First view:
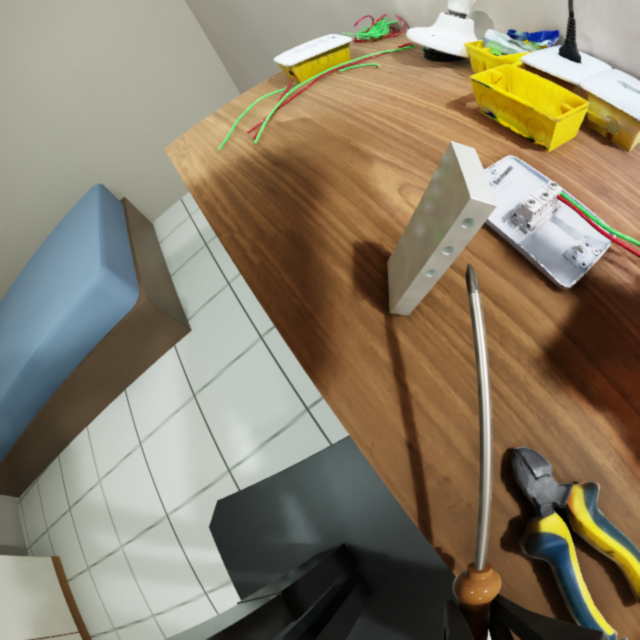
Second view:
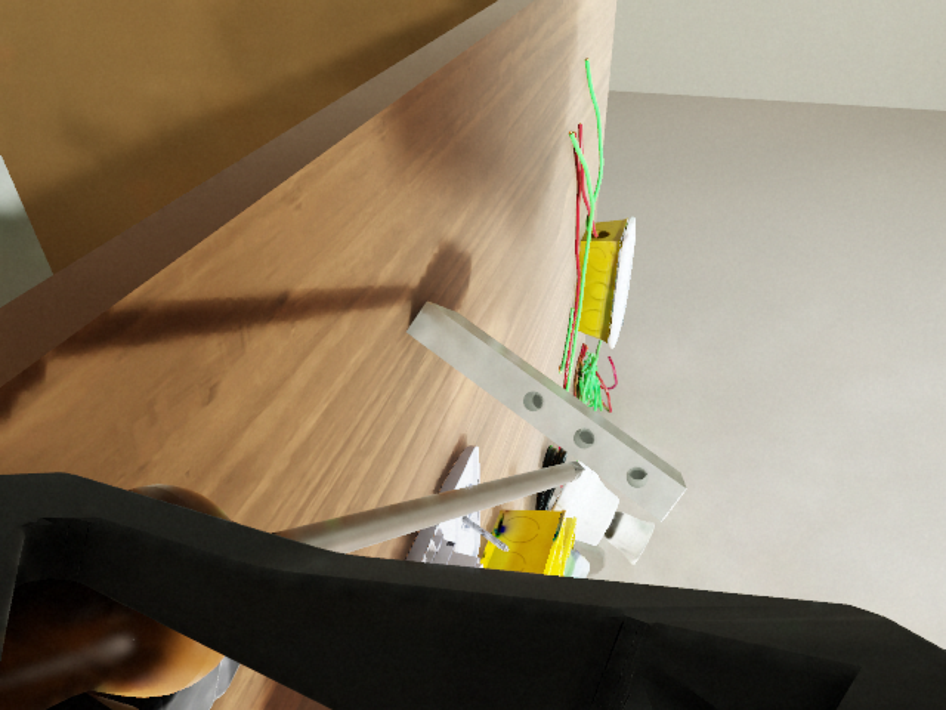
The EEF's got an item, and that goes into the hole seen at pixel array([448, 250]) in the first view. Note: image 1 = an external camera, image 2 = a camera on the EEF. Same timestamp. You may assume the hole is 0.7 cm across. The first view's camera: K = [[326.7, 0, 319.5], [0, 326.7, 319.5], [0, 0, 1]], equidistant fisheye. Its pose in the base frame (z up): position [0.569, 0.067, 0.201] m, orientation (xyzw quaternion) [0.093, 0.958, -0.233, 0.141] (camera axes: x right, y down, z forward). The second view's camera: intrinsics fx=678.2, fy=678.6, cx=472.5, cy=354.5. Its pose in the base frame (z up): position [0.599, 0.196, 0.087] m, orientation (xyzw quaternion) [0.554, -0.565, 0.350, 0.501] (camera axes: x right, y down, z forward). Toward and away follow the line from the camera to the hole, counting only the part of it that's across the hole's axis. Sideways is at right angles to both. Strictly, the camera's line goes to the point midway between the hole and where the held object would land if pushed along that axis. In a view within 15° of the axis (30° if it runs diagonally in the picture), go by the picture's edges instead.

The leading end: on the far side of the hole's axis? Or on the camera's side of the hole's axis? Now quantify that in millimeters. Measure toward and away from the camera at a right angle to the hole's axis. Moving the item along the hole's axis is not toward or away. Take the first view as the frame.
Camera's side, 0.7 mm

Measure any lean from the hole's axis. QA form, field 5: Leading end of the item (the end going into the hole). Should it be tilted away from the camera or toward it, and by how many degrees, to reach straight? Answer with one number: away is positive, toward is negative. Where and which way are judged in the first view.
13°

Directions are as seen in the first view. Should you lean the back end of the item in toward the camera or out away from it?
toward

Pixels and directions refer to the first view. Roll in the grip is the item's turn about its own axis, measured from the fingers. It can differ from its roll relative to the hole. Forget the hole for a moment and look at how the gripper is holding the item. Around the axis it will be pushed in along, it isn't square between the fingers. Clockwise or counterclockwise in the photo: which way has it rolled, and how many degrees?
clockwise, 16 degrees

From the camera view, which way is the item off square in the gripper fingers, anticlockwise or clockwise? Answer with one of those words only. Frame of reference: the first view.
clockwise
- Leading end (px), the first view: (469, 263)
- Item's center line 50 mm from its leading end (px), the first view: (482, 372)
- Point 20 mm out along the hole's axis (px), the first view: (454, 285)
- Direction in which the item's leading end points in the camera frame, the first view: [-0.03, -0.98, 0.22]
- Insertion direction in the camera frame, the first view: [0.06, -0.90, 0.42]
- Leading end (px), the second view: (582, 468)
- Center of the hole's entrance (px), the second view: (583, 438)
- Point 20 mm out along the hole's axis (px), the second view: (577, 443)
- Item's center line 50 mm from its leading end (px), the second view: (519, 485)
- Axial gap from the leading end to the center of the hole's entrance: 10.2 mm
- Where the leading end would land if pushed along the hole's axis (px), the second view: (585, 464)
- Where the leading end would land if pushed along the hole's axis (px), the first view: (465, 246)
